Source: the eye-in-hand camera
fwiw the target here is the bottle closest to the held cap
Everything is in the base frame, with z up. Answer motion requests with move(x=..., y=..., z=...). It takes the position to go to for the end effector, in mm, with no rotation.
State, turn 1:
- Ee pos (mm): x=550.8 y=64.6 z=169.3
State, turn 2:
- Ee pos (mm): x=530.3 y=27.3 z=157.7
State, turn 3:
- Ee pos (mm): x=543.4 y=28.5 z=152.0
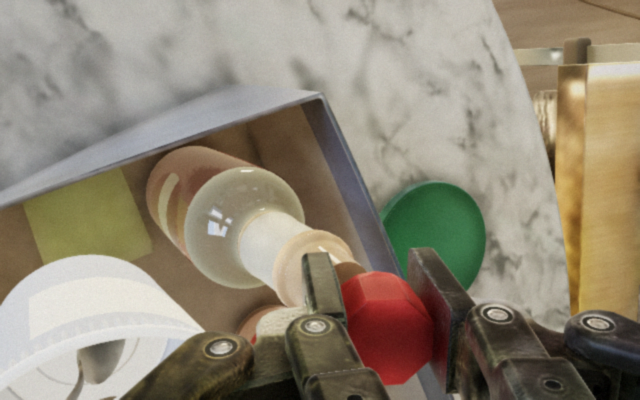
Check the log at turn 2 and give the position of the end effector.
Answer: x=530.3 y=27.3 z=157.7

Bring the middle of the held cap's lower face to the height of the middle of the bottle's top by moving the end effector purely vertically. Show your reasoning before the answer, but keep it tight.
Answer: Now at x=543.4 y=28.5 z=152.0
Move by x=0.0 y=0.0 z=-16.2
x: 543.4 + 0.0 = 543.4
y: 28.5 + 0.0 = 28.5
z: 152.0 - 16.2 = 135.8
So: move(x=543.4, y=28.5, z=135.8)

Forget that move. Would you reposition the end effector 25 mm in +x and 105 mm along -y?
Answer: move(x=568.4, y=-76.5, z=152.0)
